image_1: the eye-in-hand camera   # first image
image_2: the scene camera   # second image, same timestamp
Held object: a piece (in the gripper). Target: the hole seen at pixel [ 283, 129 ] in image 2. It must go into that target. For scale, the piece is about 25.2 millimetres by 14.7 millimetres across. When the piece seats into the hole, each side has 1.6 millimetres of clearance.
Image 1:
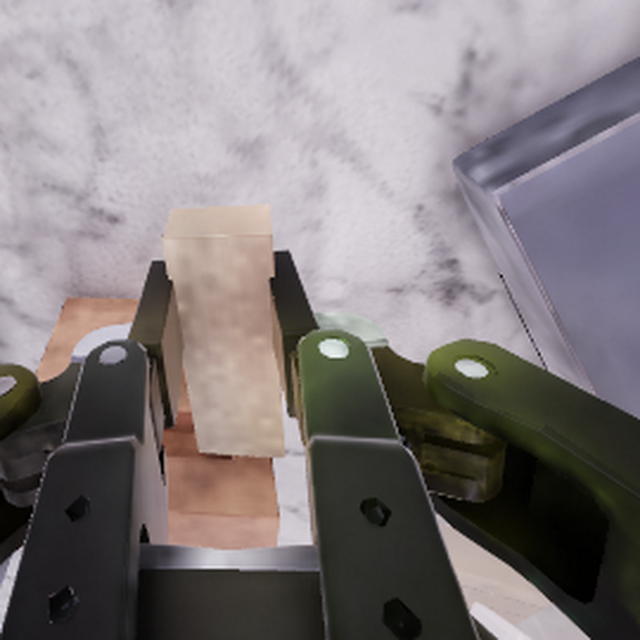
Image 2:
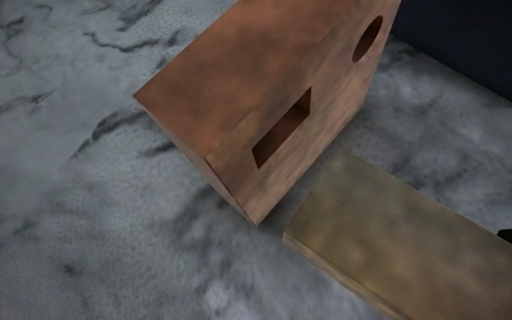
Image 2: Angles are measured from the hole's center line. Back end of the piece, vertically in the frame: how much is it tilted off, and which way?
5.6°, up
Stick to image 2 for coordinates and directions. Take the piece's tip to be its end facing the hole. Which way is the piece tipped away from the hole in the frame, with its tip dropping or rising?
dropping
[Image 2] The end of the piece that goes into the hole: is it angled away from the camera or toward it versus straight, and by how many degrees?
Toward the camera, 4.0°
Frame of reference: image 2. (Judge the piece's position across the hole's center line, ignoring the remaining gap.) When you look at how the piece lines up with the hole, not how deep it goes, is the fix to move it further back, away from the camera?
Yes
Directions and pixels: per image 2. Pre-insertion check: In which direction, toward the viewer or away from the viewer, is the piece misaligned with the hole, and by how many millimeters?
Toward the viewer, 18.6 mm
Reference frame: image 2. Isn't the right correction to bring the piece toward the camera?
No
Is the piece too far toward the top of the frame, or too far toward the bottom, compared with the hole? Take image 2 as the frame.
Too far toward the bottom
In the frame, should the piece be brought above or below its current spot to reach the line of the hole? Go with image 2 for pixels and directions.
Above
